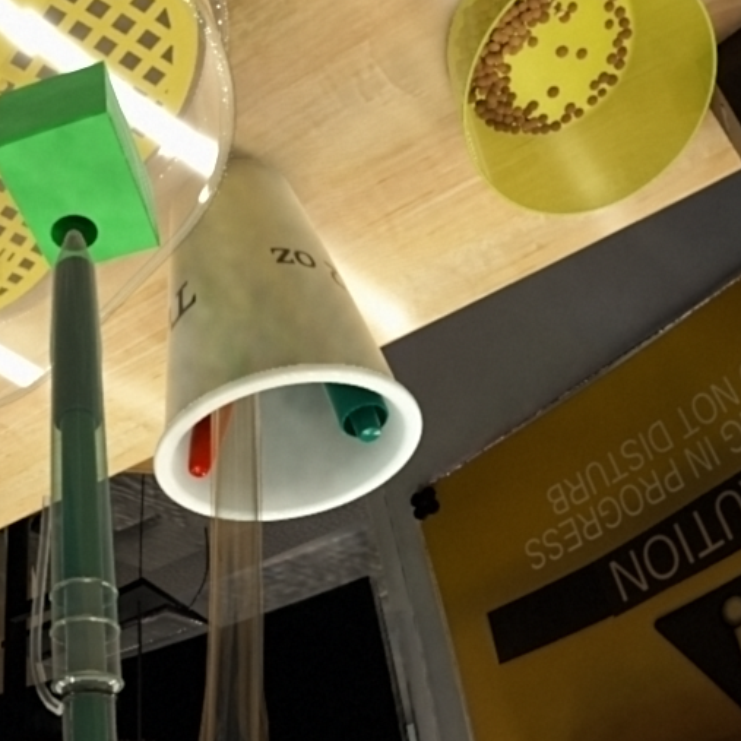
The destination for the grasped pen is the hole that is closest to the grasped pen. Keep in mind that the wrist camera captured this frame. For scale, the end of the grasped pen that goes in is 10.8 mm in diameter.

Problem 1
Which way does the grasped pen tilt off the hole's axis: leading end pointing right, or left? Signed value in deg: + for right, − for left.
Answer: 0

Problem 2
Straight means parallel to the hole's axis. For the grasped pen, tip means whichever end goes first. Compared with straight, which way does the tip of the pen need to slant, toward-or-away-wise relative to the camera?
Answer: Toward the camera

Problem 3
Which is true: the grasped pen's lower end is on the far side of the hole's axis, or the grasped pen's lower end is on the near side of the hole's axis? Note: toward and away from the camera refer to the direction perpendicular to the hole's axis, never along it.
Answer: Near side

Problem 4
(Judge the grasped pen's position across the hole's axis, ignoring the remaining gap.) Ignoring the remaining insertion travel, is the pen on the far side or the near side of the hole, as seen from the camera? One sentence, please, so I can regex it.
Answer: It is on the near side.
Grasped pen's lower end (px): [73, 232]
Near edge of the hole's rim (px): [74, 214]
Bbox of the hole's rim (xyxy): [50, 214, 98, 251]
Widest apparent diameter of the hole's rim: 48 px
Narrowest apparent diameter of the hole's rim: 36 px
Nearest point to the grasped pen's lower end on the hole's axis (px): [74, 256]
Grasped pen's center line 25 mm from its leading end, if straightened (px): [73, 298]
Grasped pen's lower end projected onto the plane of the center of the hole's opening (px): [73, 210]
